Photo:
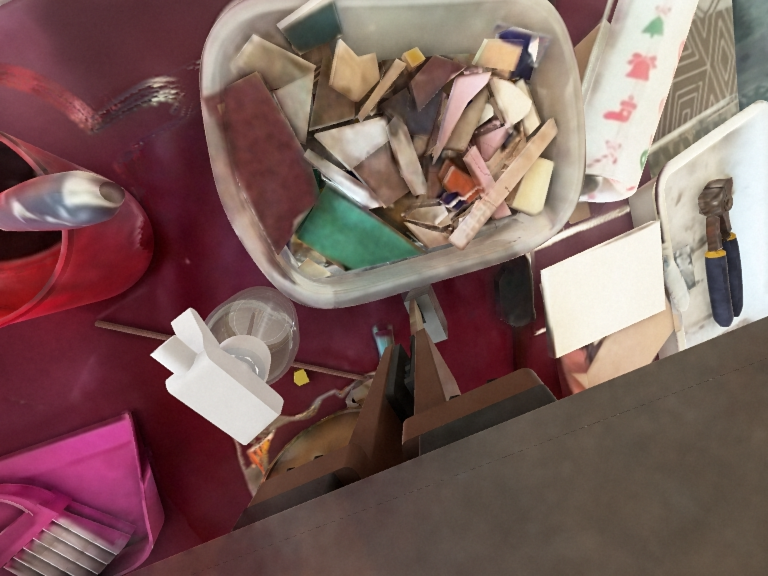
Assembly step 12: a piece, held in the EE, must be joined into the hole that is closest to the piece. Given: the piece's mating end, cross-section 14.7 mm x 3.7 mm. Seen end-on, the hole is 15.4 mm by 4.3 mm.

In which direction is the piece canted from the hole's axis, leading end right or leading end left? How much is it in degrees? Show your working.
Leading end at [415, 306]
30 mm back along its center line: [416, 320]
If it were straight, that would be at [410, 319]
The difference has a component of 5.9 px right
At about 1.61 px/mm, that's 5.9 / 1.61 = 3.7 mm
Its rear end leans asin(3.7 / 30) = 7° that way, so its leading end points left
So: 7° left
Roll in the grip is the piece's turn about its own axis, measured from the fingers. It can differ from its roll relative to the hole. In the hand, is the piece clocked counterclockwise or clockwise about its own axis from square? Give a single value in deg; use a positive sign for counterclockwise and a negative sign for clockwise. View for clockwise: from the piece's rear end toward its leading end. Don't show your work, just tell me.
-7
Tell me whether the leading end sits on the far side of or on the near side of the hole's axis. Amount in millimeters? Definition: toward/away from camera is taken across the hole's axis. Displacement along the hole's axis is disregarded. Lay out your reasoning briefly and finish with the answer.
Leading end at [415, 306], hole at [419, 314]
Gap along the axis ≈ 2.0 mm
Pushed straight in, it lands at [415, 306]
Its miss has a component of 6.5 px to the near side
Scale that way ≈ 1.31 px/mm
Offset = 6.5 / 1.31 = 5.0 mm
So: 5.0 mm to the near side
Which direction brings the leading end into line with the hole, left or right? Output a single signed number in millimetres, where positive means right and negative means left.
+4.5
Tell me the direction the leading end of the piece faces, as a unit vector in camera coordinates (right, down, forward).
[0.08, -0.22, 0.97]
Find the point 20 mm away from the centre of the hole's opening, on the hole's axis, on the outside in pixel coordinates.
[416, 322]
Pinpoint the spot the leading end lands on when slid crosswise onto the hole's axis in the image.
[419, 315]
